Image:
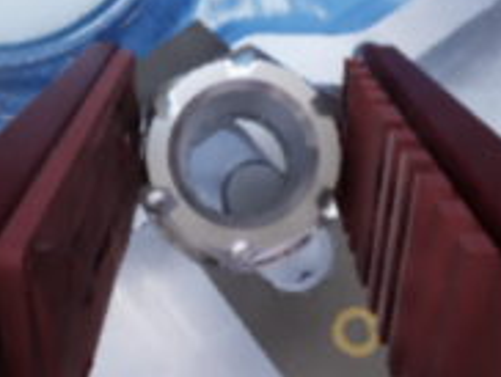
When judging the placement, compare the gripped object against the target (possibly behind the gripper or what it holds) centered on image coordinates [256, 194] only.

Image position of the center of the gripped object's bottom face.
(237, 166)
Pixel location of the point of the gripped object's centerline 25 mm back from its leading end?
(243, 152)
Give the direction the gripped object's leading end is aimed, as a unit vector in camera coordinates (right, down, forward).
[0.01, 0.16, 0.99]
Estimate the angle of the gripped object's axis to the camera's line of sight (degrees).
4°
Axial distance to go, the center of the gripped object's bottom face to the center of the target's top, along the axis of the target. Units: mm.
Hard to tell from nearly end-on: about 19 to 31 mm. A side view would settle it.
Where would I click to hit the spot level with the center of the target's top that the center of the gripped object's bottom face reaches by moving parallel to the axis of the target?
(234, 183)
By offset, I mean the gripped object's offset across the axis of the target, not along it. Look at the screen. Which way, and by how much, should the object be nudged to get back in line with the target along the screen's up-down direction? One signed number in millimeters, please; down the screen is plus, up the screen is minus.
+2.1 mm
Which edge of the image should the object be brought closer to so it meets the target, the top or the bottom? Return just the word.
bottom
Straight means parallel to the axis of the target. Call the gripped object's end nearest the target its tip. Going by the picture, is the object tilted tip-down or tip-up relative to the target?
tip-up
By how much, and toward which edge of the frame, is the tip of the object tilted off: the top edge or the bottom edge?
4° toward the top edge
